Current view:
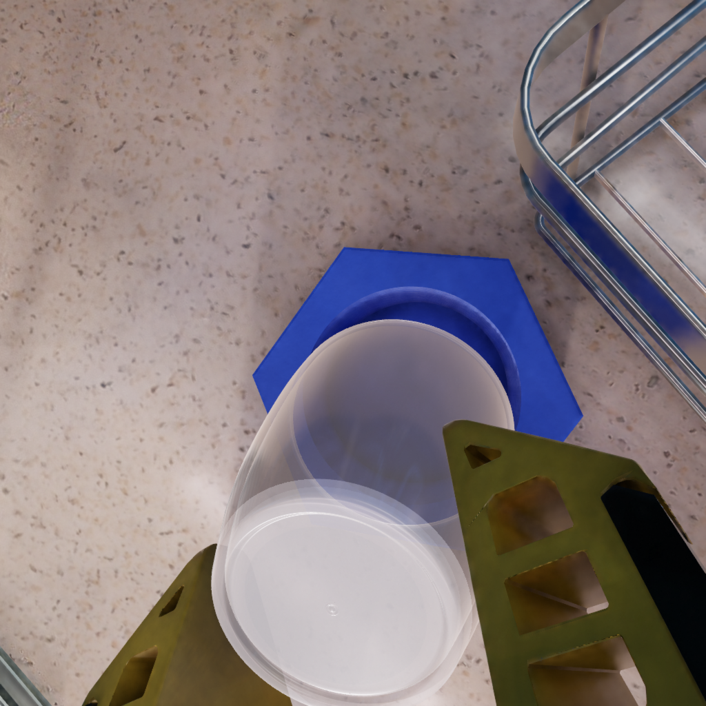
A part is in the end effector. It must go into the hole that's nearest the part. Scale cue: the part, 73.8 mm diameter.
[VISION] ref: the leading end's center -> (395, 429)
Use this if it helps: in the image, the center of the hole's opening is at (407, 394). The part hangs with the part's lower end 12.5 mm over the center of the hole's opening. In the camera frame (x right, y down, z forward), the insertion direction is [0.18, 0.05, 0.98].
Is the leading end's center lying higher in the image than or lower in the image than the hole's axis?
lower
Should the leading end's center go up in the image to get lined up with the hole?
yes
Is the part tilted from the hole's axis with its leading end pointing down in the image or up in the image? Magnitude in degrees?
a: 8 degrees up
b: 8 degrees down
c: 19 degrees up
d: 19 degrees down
c
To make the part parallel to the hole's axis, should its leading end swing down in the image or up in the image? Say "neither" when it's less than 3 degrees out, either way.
down
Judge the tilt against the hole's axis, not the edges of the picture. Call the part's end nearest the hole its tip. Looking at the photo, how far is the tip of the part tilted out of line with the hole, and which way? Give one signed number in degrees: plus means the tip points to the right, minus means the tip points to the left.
3°
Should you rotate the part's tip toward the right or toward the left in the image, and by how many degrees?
Toward the left, 3°
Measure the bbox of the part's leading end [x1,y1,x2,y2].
[288, 319, 513, 528]
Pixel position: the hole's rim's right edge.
(521, 395)
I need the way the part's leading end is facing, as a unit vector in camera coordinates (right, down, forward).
[0.23, -0.27, 0.94]
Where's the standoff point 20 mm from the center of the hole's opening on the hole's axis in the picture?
(403, 396)
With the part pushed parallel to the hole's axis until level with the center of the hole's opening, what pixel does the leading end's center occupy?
(399, 426)
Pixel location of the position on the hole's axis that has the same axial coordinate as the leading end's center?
(405, 395)
